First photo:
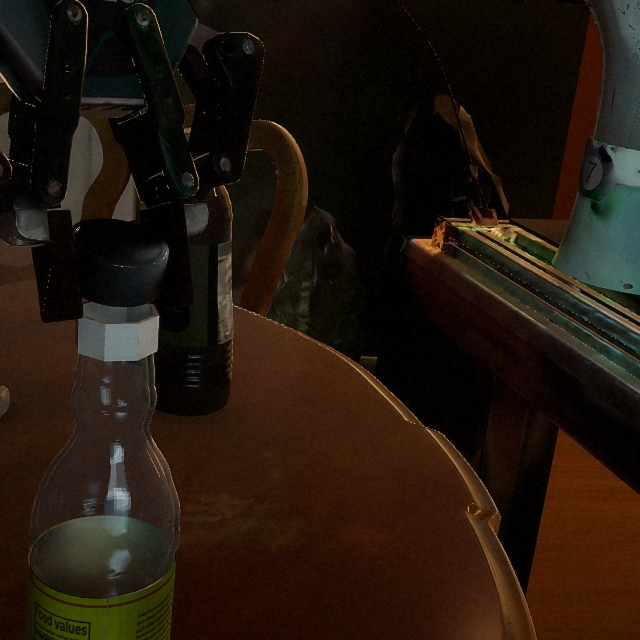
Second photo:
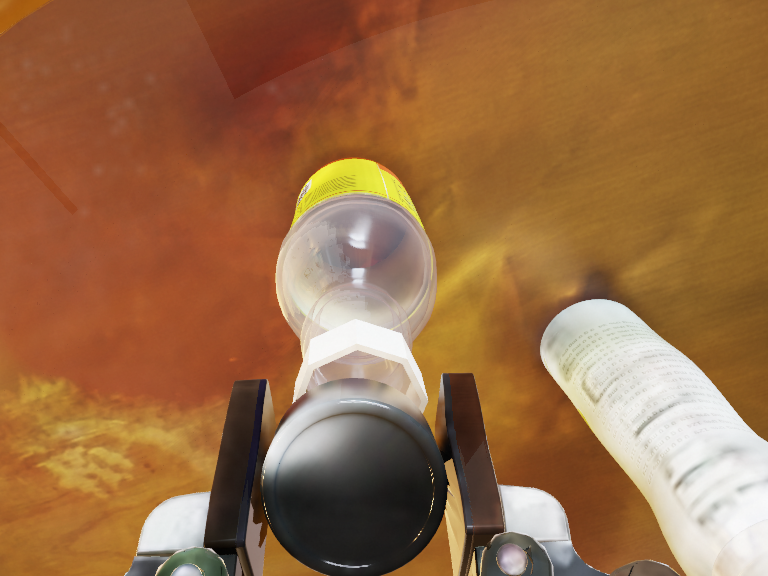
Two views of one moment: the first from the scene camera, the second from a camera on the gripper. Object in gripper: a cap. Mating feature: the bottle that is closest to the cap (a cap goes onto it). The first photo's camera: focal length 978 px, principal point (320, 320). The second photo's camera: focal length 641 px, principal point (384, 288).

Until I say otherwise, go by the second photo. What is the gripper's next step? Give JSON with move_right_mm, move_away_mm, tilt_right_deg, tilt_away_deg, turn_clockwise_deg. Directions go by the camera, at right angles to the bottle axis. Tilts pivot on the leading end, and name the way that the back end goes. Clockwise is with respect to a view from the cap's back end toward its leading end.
{"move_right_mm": 1.7, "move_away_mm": -8.0, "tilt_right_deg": 0, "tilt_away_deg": 13, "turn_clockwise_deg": 0}
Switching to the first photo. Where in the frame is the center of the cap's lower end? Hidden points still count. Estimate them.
(112, 282)
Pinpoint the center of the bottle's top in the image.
(117, 310)
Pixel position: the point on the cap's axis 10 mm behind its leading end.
(116, 258)
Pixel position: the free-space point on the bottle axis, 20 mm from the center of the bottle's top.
(120, 255)
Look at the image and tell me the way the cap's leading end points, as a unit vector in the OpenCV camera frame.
[-0.25, 0.84, 0.48]
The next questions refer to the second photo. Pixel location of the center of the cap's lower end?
(353, 457)
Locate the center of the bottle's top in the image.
(359, 405)
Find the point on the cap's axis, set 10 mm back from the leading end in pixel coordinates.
(354, 475)
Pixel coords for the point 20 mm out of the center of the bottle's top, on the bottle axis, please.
(362, 458)
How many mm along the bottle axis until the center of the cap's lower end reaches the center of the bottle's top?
7.6 mm
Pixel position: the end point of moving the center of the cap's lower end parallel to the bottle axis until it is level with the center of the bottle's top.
(353, 437)
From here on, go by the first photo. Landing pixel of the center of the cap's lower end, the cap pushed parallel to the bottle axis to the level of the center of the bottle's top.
(111, 302)
